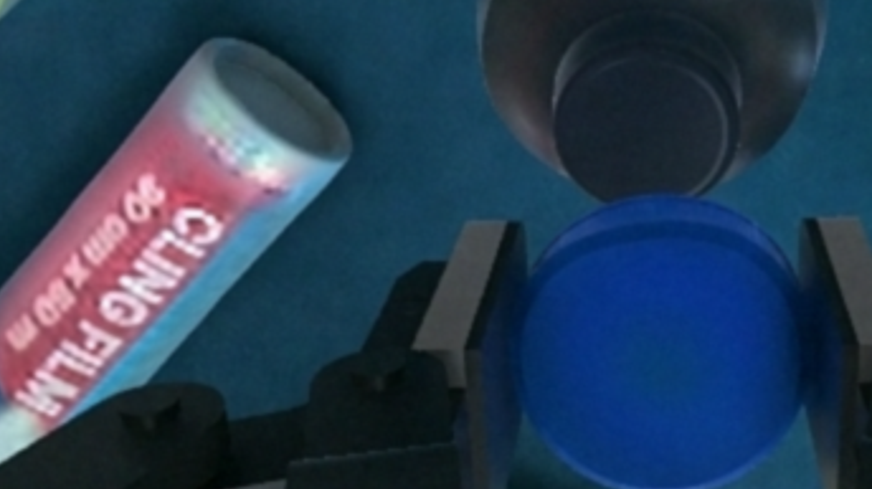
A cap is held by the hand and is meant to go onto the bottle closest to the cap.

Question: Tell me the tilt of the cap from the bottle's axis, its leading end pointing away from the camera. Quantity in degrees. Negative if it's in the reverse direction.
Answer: 17.3
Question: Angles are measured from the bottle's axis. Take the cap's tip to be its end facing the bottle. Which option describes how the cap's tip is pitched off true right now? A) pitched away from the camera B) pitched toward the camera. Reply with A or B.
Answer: A
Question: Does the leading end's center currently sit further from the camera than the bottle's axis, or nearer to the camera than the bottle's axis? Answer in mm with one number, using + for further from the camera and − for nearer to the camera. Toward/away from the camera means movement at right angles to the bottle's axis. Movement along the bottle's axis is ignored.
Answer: 7.8
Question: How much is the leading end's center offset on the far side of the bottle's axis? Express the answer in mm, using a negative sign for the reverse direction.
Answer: 7.8
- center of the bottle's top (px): [647, 135]
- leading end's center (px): [662, 324]
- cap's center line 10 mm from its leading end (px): [663, 347]
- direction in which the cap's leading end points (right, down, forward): [-0.02, -0.16, 0.99]
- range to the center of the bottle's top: 18.5 cm
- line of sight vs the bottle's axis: 24.4 degrees
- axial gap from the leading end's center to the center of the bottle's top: 38.1 mm
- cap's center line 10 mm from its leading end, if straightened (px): [662, 371]
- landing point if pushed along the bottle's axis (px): [661, 184]
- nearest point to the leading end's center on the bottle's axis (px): [644, 268]
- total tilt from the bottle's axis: 17.3 degrees
